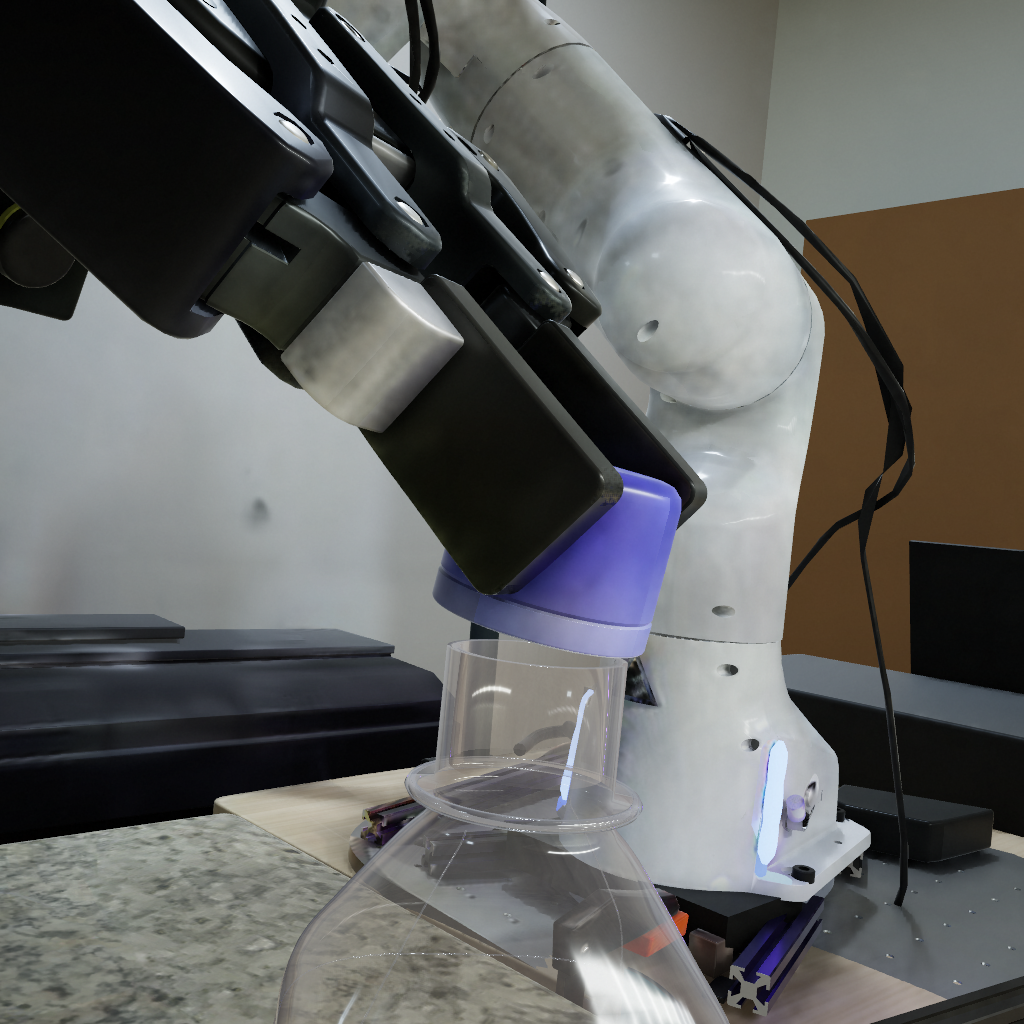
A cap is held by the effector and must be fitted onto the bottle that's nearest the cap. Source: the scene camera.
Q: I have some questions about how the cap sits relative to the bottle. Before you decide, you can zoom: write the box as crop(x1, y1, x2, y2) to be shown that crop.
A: crop(380, 450, 740, 810)
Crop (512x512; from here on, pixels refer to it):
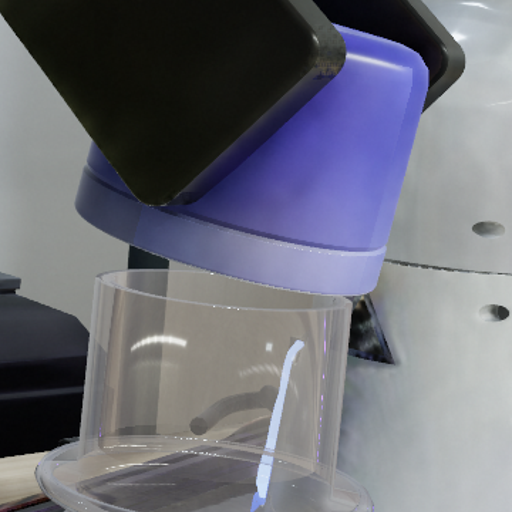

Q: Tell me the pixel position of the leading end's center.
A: (224, 244)

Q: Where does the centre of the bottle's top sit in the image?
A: (223, 289)

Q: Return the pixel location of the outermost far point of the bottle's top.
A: (225, 273)

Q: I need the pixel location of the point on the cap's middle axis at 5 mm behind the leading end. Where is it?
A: (237, 196)

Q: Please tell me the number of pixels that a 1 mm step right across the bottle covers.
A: 10.2

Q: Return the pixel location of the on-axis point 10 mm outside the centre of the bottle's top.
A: (233, 187)

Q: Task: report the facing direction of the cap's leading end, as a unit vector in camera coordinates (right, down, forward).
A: [-0.26, 0.96, 0.09]

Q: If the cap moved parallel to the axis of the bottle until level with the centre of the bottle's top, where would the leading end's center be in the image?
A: (219, 287)

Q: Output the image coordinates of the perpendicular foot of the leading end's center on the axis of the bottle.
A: (227, 245)

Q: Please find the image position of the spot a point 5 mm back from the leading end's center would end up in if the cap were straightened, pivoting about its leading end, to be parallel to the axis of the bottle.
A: (229, 194)

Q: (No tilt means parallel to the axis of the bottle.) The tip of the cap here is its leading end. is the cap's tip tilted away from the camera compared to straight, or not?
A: yes

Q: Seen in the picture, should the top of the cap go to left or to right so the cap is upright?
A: left

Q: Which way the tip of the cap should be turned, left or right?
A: It should be turned to the right.
